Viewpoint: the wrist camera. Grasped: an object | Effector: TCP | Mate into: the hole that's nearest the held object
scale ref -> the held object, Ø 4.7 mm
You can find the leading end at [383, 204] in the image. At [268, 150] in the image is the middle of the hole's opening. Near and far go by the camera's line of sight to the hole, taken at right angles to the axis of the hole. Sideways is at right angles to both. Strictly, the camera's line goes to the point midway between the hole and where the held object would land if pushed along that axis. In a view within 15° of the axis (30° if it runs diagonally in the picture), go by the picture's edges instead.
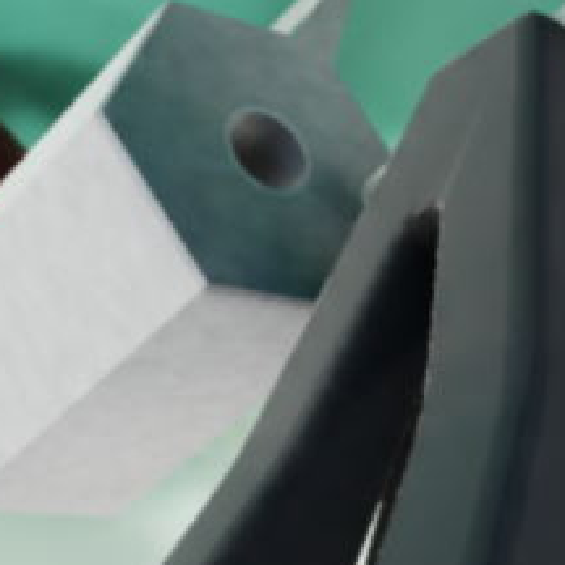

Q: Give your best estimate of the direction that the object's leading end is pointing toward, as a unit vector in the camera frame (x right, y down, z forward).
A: [-0.53, 0.55, 0.64]
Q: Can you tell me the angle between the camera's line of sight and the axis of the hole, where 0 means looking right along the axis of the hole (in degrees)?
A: 49
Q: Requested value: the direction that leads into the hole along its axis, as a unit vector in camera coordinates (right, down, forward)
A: [-0.61, 0.59, 0.52]
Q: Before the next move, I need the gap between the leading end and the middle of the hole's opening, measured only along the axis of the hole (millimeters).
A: 2.4
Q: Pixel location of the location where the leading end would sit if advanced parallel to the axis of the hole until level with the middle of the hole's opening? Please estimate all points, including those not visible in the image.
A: [366, 218]
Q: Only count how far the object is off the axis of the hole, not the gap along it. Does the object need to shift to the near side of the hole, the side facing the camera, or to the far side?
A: near
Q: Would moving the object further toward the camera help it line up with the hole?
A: Yes
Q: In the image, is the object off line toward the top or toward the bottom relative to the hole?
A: Toward the bottom
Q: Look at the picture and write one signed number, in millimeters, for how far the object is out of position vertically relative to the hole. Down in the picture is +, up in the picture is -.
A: +9.9 mm
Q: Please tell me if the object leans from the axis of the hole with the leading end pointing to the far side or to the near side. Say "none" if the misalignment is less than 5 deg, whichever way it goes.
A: far side
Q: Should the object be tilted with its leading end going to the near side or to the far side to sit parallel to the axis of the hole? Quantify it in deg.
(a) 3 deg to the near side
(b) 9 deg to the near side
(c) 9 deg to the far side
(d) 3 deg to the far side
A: b
